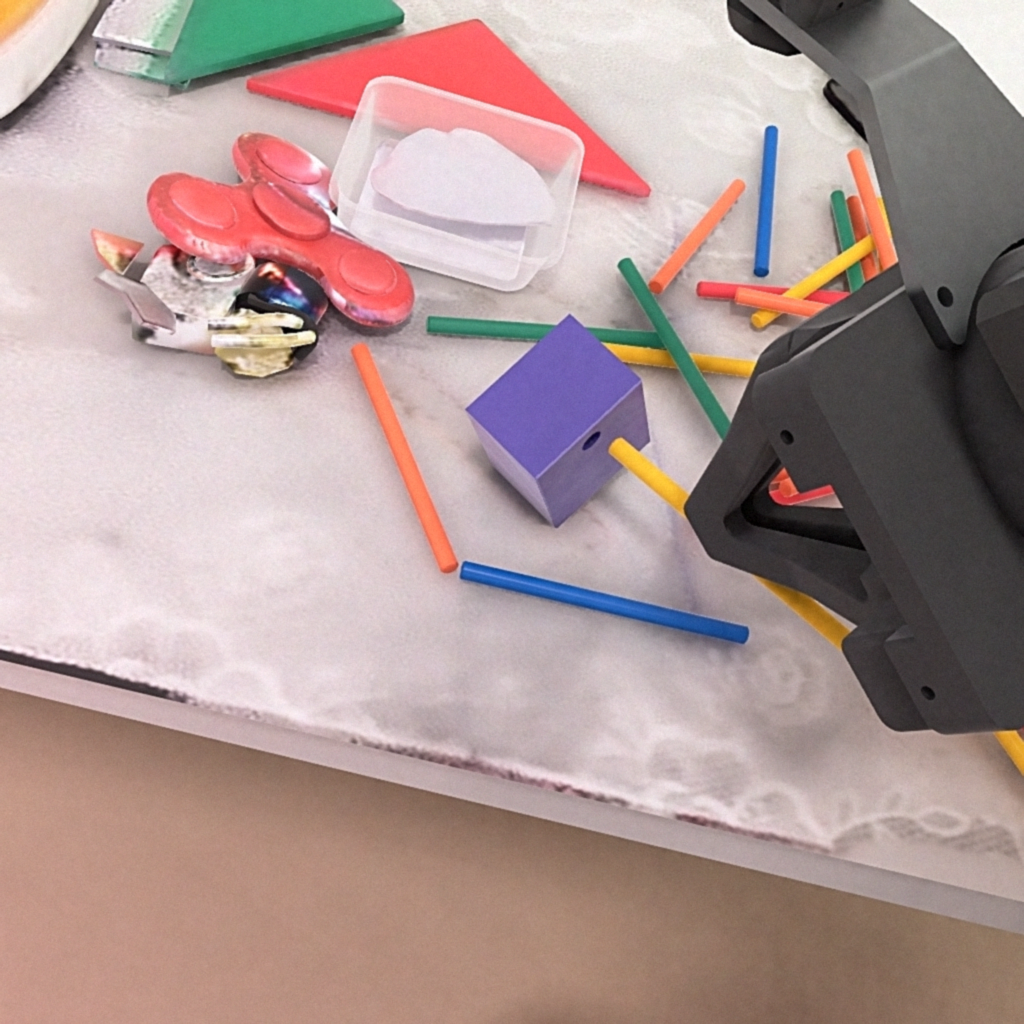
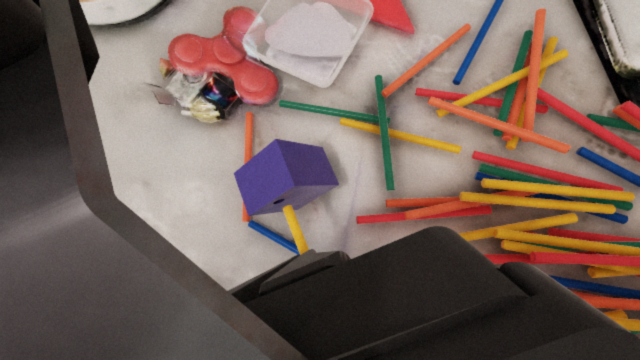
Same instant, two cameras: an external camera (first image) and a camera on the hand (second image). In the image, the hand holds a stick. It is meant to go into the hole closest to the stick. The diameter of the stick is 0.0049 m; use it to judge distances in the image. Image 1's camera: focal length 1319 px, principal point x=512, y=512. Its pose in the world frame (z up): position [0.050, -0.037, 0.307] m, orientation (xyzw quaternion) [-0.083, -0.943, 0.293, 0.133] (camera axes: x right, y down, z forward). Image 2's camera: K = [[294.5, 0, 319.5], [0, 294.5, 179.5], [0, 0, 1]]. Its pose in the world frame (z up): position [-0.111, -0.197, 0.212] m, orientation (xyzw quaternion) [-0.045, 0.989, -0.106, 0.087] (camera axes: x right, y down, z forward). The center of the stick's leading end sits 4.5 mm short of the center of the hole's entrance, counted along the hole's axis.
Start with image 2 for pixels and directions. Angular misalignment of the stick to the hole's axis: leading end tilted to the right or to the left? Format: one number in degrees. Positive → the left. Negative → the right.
0.0

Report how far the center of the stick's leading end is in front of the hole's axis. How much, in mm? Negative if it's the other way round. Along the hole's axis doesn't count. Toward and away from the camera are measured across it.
1.9

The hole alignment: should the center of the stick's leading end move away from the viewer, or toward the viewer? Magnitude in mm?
1.9 mm away

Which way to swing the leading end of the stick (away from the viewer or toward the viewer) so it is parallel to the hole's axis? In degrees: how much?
3.9° toward

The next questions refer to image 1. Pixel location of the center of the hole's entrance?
x=591, y=440

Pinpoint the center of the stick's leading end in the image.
x=614, y=444

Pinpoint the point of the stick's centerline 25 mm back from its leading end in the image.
x=691, y=509

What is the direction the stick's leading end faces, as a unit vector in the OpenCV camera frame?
[-0.69, -0.63, 0.36]

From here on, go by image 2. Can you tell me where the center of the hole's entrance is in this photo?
x=278, y=201

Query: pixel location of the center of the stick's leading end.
x=286, y=206

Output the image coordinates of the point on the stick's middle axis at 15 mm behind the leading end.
x=297, y=234

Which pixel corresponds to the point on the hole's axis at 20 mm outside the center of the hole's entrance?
x=293, y=238

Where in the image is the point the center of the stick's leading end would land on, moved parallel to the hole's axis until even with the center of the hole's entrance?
x=283, y=198

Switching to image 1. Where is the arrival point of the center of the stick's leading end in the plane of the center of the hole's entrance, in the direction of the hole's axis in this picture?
x=601, y=432

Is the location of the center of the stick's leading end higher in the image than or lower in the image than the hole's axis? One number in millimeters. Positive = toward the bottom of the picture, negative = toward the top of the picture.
-3.2

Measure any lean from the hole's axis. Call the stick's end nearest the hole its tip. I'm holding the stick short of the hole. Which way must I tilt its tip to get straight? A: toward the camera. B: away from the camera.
A

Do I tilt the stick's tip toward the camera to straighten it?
Yes.
